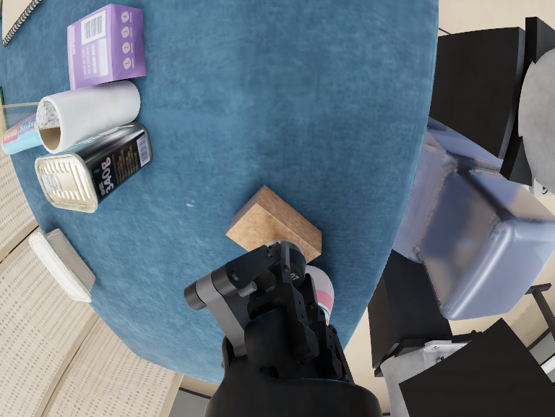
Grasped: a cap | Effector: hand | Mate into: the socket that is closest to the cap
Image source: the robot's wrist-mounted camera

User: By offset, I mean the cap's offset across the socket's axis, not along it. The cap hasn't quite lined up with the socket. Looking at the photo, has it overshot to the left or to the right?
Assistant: It has overshot to the right.

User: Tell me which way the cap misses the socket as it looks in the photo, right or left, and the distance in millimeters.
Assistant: Right, 5.5 millimeters

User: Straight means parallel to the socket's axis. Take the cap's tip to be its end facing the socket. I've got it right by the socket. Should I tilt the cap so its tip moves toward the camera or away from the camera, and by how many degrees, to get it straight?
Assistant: Tip toward the camera, 9°

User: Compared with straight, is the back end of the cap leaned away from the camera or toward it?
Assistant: Toward the camera

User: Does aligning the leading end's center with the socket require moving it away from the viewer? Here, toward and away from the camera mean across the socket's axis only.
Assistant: Yes

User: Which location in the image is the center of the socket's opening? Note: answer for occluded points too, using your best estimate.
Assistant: (283, 253)

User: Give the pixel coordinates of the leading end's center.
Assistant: (288, 262)

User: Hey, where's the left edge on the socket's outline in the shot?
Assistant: (266, 250)

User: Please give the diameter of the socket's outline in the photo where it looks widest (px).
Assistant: 35 px

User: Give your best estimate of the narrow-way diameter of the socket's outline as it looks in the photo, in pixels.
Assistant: 25 px

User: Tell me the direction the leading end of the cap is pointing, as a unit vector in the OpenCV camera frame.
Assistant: [0.15, -0.41, 0.90]

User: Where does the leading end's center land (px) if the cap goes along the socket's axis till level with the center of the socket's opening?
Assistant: (290, 247)

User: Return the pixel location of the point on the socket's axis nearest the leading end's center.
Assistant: (280, 269)
